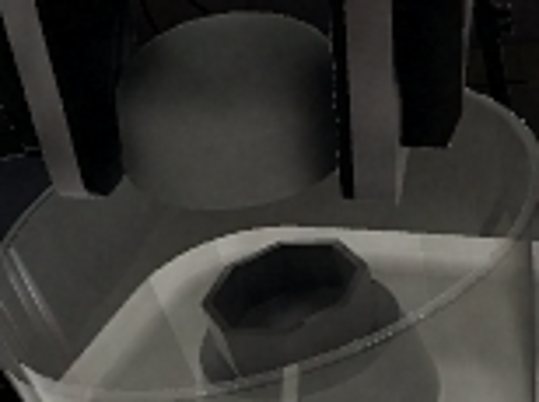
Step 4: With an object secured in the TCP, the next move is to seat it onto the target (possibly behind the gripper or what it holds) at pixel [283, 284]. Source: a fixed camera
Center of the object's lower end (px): (238, 135)
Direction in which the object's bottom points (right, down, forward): [0.10, 0.64, 0.77]
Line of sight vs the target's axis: 58°
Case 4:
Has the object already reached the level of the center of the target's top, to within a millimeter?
No
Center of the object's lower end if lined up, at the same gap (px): (233, 131)
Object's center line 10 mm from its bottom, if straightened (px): (216, 67)
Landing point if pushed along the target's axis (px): (287, 290)
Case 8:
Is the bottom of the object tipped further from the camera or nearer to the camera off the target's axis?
Further
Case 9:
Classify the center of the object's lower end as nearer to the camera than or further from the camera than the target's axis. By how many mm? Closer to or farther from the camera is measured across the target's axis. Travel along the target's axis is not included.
Nearer, 2 mm
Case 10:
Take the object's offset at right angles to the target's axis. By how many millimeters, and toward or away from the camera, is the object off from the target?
2 mm toward the camera.
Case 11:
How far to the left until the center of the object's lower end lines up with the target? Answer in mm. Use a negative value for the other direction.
0
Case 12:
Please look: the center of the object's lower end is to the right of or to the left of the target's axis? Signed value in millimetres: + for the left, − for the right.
0
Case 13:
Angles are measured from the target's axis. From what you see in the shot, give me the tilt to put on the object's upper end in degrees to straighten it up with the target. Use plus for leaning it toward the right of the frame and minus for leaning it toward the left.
-7°
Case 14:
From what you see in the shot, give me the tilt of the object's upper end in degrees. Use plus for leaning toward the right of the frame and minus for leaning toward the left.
7°
